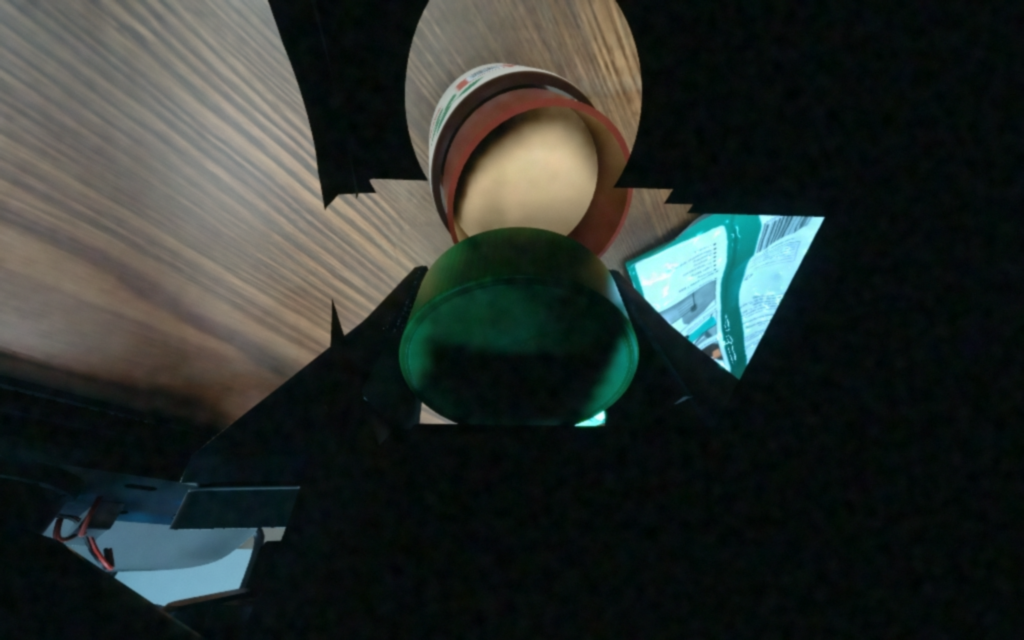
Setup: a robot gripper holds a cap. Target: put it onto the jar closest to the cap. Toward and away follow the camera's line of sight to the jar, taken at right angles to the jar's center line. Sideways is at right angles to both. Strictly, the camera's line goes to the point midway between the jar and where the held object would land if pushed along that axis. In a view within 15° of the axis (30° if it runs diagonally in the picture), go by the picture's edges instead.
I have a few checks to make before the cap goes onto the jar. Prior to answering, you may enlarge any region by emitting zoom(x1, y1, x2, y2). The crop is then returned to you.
zoom(200, 0, 770, 570)
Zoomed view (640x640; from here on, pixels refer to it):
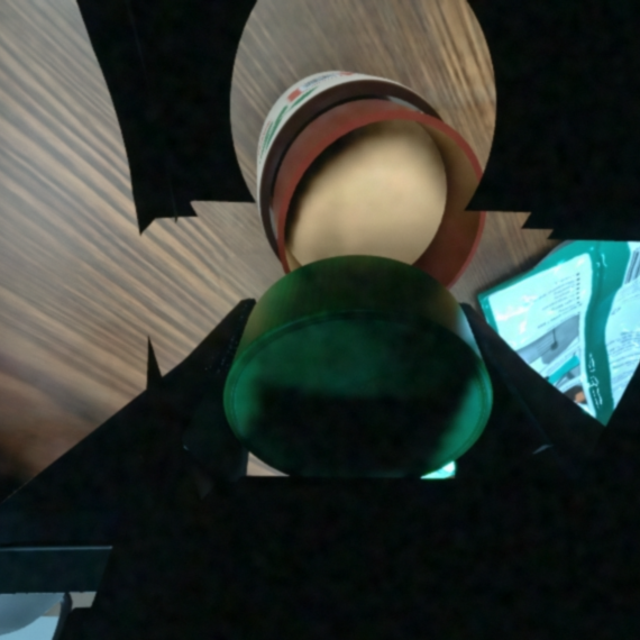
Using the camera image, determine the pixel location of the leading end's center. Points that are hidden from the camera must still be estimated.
(356, 359)
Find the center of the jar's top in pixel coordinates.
(385, 240)
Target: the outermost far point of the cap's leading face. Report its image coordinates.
(392, 424)
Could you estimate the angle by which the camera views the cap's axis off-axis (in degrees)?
40.6
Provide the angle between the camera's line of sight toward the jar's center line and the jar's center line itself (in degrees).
29.1
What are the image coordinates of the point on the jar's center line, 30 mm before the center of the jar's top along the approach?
(426, 296)
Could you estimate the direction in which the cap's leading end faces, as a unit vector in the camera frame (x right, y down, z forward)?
[0.01, -0.65, 0.76]
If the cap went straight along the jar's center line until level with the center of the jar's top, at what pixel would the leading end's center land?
(348, 334)
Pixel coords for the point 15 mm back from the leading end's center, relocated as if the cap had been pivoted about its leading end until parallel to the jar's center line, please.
(369, 395)
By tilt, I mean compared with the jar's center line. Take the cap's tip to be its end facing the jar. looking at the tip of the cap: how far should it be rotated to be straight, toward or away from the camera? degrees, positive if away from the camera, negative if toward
-6.6°
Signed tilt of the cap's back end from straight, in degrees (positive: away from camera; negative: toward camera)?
-6.6°
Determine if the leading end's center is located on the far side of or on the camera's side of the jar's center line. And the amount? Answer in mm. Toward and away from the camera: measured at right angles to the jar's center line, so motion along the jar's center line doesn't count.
24.6 mm to the far side
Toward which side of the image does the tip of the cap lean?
Right
